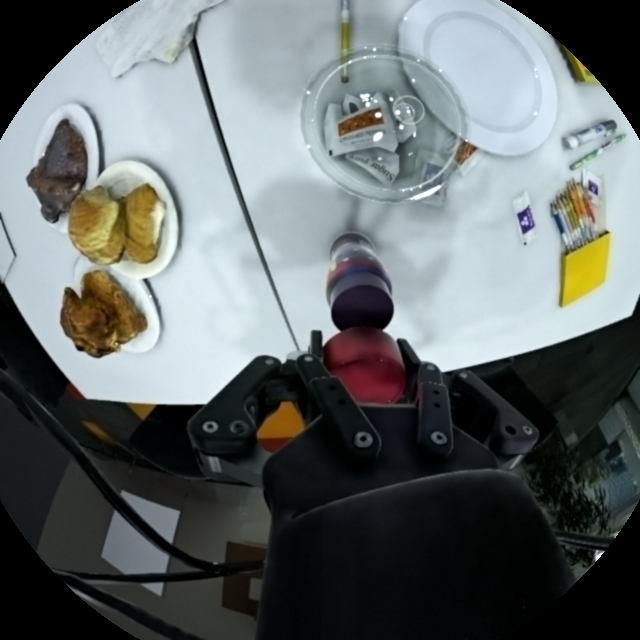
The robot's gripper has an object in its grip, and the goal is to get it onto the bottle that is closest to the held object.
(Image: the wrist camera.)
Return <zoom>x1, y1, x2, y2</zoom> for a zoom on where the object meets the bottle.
<zoom>280, 250, 440, 410</zoom>
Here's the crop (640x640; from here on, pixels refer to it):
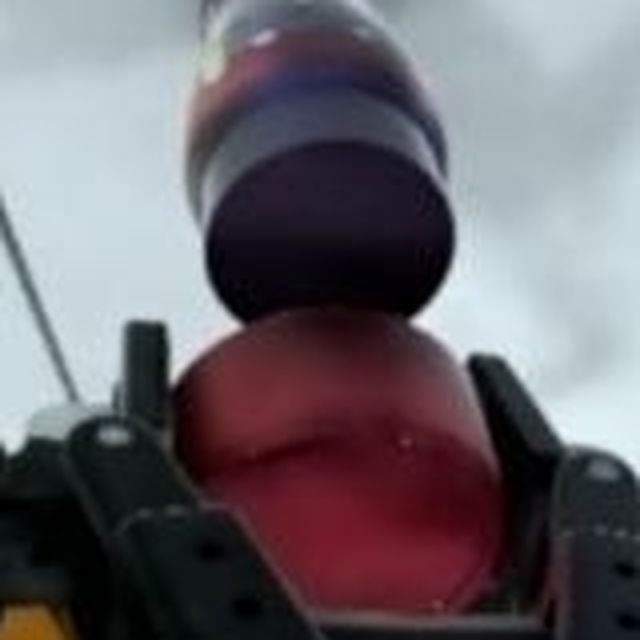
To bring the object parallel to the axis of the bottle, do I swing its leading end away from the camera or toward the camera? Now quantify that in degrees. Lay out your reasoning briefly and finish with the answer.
Leading end at (317, 435)
20 mm back along its center line: (326, 526)
If it were straight, that would be at (327, 530)
The difference has a component of 4.3 px toward the camera
At about 4.32 px/mm, that's 4.3 / 4.32 = 1.0 mm
Its rear end leans asin(1.0 / 20) = 3° that way, so its leading end points away from the camera
Answer: Toward, 3°
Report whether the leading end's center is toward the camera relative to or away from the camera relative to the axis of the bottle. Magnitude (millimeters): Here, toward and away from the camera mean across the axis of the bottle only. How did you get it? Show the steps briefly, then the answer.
Leading end at (317, 435), bottle at (330, 252)
Gap along the axis ≈ 19.7 mm
Pushed straight on, it lands at (308, 356)
Its miss has a component of 100.6 px away from the camera
Scale that way ≈ 4.68 px/mm
Offset = 100.6 / 4.68 = 21.5 mm
Answer: Away, 21.5 mm
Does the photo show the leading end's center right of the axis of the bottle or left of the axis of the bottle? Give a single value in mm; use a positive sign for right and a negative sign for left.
-6.1
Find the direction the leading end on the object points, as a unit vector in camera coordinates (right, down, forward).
[0.05, -0.55, 0.84]
